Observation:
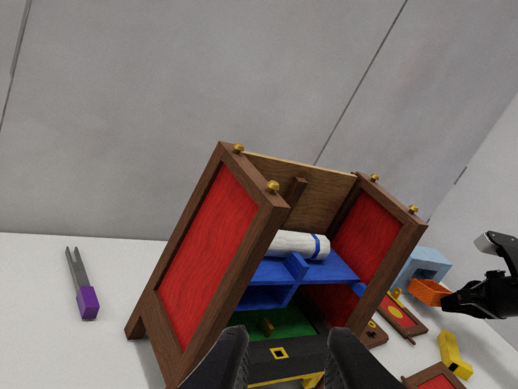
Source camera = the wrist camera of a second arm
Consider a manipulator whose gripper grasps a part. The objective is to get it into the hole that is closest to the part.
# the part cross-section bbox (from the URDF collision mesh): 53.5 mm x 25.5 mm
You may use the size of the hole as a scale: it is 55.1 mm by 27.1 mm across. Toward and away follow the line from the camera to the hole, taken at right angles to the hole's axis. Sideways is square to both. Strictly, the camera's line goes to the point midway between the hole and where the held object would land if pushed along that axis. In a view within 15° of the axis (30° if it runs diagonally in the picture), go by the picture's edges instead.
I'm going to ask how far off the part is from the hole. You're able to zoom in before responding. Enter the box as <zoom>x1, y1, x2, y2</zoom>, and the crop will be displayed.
<zoom>390, 240, 490, 340</zoom>
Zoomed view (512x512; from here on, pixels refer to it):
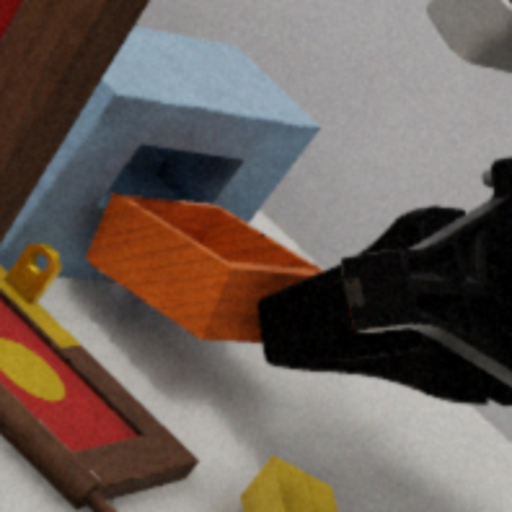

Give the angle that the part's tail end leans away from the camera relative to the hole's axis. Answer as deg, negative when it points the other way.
-6

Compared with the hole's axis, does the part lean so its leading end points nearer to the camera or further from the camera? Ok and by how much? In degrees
further, 6 degrees

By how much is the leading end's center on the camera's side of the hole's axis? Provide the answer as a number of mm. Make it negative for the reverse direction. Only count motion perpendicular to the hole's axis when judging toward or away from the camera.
-6.2

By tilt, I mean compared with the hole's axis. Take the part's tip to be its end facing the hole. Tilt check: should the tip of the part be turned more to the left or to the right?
right

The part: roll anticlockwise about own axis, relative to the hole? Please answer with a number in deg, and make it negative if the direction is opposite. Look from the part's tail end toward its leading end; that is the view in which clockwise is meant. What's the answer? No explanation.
1

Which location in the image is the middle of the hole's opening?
(171, 182)

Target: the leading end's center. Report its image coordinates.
(149, 230)

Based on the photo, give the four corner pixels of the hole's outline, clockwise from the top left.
(140, 144), (245, 160), (200, 219), (96, 206)

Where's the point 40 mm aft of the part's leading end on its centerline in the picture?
(241, 290)

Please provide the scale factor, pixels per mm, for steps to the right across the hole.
3.0

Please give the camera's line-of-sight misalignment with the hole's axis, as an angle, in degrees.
60 degrees

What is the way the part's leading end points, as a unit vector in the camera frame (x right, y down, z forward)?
[-0.45, -0.31, 0.84]

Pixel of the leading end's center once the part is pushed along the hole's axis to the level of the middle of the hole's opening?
(140, 221)

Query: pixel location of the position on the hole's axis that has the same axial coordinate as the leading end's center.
(179, 191)

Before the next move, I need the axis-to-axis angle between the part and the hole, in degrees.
14 degrees
